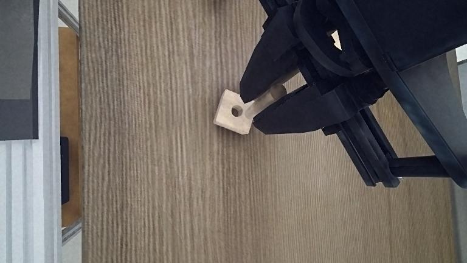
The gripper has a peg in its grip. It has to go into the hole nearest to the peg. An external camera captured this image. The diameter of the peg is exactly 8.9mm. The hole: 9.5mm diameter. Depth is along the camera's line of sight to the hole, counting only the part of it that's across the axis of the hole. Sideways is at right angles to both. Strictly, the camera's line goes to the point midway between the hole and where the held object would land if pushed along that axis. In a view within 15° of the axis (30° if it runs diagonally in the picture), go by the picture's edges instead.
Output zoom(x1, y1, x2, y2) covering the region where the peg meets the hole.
zoom(190, 80, 290, 180)
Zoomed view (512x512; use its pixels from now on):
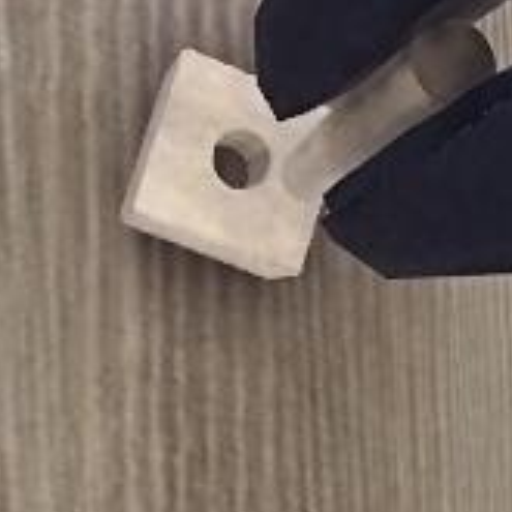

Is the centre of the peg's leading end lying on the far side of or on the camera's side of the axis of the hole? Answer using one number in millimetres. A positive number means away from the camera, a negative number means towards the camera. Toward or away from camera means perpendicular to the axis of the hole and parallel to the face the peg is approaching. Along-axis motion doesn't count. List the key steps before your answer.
Leading end at x=308, y=173, hole at x=242, y=159
Gap along the axis ≈ 19.2 mm
Pushed straight in, it lands at x=269, y=191
Its miss has a component of 9.5 px away from the camera
Scale that way ≈ 5.79 px/mm
Offset = 9.5 / 5.79 = 1.6 mm
=> 1.6

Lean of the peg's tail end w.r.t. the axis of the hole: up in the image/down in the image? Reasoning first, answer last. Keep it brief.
Leading end at x=308, y=173
30 mm back along its center line: x=387, y=112
If it were straight, that would be at x=398, y=134
The difference has a component of 24.0 px up in the image
At about 8.94 px/mm, that's 24.0 / 8.94 = 2.7 mm
Its tail end leans asin(2.7 / 30) = 5° that way, so its leading end points down in the image
=> up

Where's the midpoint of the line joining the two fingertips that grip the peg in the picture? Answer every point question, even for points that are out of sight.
x=365, y=128

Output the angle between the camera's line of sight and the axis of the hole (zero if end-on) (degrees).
18 degrees
